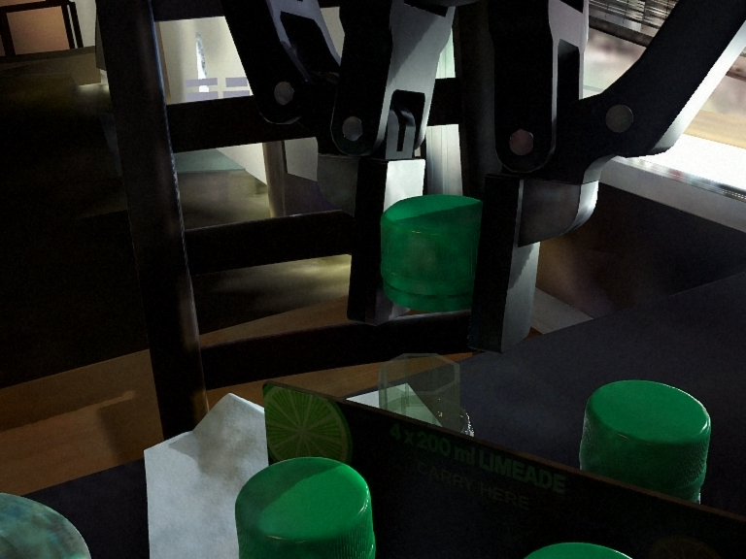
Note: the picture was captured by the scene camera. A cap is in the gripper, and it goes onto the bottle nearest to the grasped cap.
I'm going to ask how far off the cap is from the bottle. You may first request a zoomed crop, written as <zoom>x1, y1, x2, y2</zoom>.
<zoom>270, 170, 590, 490</zoom>
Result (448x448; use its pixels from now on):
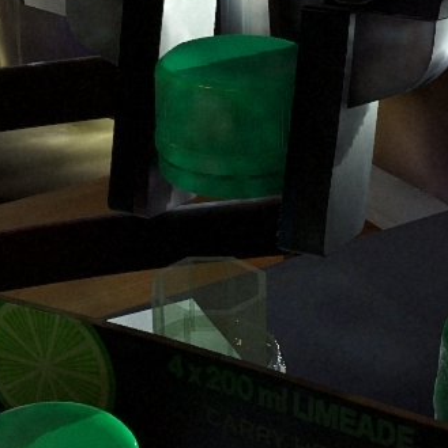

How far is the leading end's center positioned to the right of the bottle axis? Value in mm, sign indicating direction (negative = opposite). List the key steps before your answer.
Leading end at (236, 164), bottle at (209, 284)
Gap along the axis ≈ 22.6 mm
Pushed straight on, it lands at (238, 285)
Its miss has a component of 28.8 px right
Scale that way ≈ 5.9 px/mm
Offset = 28.8 / 5.9 = 4.9 mm
Answer: 4.9

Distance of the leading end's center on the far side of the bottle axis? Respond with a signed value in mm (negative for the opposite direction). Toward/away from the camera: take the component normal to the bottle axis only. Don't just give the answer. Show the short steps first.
Leading end at (236, 164), bottle at (209, 284)
Gap along the axis ≈ 22.6 mm
Pushed straight on, it lands at (238, 285)
Its miss has a component of 1.6 px to the near side
Scale that way ≈ 2.99 px/mm
Offset = 1.6 / 2.99 = 0.5 mm
Answer: -0.5
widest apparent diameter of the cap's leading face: 155 px
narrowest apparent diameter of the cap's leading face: 66 px
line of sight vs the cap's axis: 65 deg
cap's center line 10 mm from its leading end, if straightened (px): (235, 107)
